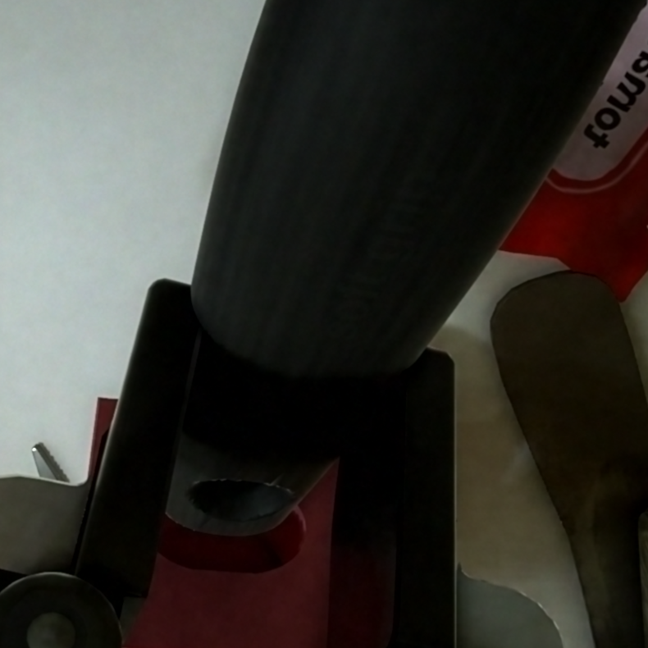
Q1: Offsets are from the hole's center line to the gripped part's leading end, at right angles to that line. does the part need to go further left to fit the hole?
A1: no
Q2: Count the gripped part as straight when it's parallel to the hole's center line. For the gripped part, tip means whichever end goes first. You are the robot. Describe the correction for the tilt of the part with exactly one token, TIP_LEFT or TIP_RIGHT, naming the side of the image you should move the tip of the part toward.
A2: TIP_RIGHT
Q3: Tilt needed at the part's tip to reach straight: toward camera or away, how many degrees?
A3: Away, 4°
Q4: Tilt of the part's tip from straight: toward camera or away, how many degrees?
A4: Toward, 4°
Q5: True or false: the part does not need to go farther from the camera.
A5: True
